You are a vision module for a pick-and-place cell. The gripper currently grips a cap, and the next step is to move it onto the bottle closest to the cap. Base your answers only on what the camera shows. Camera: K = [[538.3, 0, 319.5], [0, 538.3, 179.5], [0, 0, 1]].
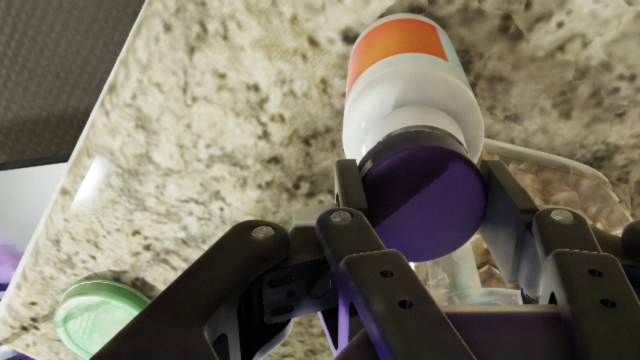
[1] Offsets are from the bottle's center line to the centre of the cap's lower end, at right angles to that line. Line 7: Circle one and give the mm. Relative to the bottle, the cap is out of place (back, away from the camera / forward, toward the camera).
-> Back, away from the camera, 3 mm
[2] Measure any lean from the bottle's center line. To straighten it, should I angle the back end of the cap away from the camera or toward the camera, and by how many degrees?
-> Away from the camera, 3 degrees
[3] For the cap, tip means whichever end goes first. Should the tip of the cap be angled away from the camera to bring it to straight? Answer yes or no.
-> no
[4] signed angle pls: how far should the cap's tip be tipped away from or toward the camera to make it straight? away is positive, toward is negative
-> -3°
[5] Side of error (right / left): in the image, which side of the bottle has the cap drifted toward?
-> Left
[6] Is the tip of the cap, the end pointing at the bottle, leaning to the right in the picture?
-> No
